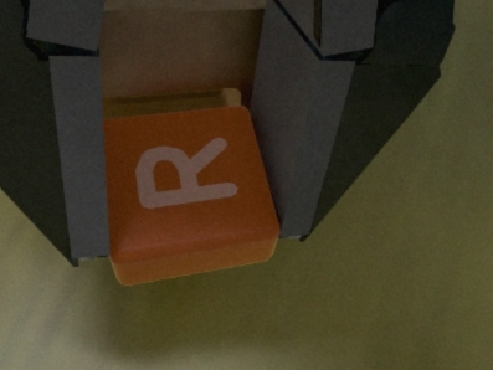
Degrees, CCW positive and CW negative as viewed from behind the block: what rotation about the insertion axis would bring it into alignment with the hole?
-2°

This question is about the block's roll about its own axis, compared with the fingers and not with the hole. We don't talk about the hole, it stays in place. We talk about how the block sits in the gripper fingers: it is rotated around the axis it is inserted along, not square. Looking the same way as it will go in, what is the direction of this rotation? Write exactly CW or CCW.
CCW

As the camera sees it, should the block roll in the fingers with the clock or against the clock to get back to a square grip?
with the clock

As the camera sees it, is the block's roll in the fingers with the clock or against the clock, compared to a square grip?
against the clock

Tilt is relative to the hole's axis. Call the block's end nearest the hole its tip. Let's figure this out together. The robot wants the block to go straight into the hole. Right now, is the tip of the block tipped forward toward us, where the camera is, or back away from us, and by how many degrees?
Forward toward us, 15 degrees.

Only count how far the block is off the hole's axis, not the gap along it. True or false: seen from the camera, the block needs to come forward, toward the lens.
False
